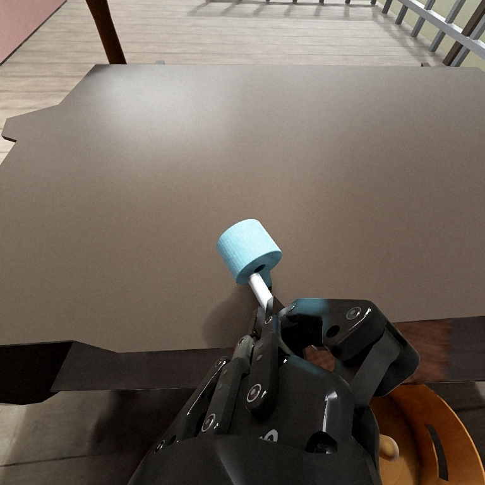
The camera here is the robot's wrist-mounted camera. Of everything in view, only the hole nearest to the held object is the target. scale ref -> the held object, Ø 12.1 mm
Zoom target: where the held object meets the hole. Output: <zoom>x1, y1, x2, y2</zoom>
<zoom>200, 240, 300, 340</zoom>
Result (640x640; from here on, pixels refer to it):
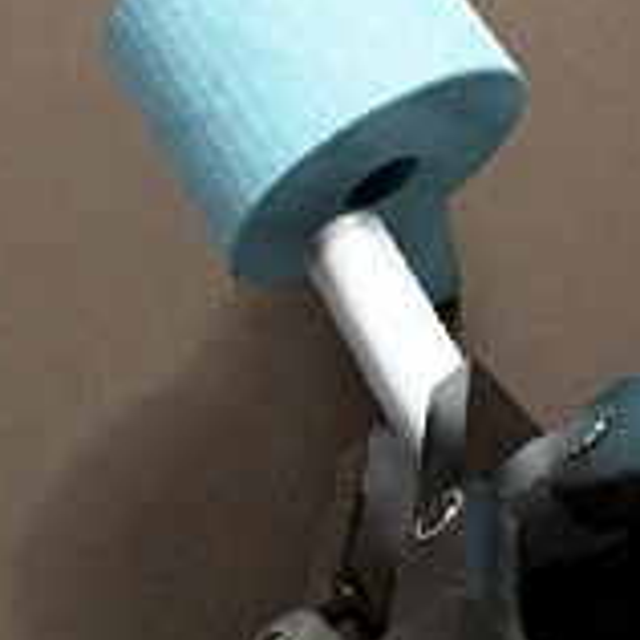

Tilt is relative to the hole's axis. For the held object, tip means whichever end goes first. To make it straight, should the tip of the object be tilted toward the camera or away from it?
The tip should be tilted 11° toward the camera.

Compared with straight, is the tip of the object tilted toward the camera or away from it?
The tip is tilted 11° away from the camera.

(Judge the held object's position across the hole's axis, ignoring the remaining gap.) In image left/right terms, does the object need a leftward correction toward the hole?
No

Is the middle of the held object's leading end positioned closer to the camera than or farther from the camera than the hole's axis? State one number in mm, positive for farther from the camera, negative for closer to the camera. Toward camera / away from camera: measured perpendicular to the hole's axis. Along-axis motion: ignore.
-8

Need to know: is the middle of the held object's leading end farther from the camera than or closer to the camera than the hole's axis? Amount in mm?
8 mm closer

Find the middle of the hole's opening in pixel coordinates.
[382, 182]

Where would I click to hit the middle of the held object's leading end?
[341, 239]

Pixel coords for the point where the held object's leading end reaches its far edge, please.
[353, 257]

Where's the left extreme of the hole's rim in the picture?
[345, 207]

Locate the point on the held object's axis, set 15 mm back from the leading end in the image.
[389, 325]

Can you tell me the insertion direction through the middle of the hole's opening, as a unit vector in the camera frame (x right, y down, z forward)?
[-0.50, -0.74, 0.45]

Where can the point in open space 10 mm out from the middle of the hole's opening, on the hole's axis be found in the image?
[419, 237]

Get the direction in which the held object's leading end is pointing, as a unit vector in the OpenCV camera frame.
[-0.40, -0.68, 0.62]

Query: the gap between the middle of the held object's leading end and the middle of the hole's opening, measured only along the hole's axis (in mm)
6

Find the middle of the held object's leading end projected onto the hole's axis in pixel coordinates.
[405, 217]

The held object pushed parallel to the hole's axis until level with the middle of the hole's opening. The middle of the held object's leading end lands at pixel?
[317, 202]
